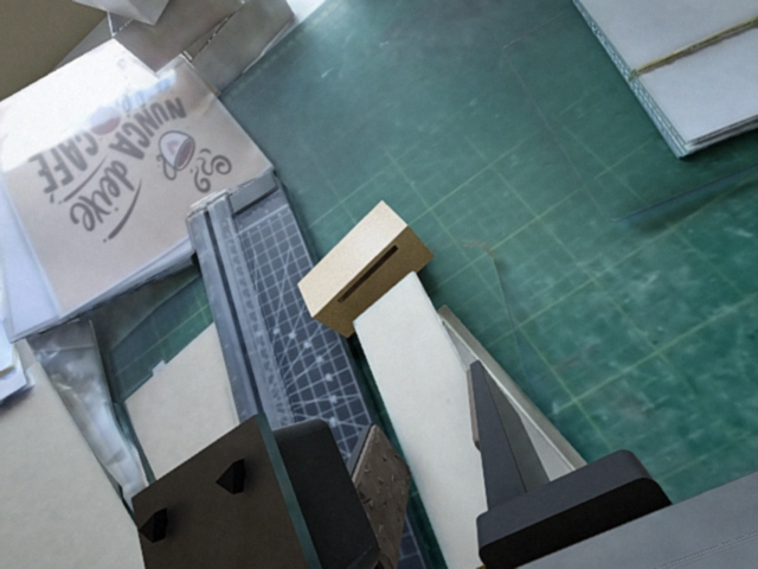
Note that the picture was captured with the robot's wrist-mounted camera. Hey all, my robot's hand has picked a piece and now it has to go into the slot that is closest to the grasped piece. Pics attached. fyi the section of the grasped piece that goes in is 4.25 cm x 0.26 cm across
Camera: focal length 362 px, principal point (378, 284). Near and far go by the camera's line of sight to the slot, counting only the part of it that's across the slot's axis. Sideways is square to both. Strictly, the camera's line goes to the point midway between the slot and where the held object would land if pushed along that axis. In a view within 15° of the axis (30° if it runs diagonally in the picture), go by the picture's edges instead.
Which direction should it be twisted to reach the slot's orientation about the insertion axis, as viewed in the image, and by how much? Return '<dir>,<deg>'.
clockwise,12
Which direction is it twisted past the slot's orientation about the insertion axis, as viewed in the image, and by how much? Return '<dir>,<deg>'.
counterclockwise,12
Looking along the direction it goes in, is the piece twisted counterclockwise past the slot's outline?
Yes.
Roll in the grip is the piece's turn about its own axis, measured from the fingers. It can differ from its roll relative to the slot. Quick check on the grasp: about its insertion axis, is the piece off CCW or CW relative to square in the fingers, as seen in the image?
CCW
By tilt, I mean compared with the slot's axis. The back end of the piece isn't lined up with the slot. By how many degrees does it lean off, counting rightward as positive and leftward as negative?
-9°
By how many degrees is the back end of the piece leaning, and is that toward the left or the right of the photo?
9°, toward the left.
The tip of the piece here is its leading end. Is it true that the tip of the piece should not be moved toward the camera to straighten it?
Yes
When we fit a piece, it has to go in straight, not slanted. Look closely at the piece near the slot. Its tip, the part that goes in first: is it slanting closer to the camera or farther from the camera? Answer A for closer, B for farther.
A
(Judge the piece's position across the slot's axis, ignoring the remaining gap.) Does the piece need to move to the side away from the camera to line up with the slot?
Yes
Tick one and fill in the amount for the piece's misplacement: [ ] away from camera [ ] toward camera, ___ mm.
Toward camera, 3.3 mm
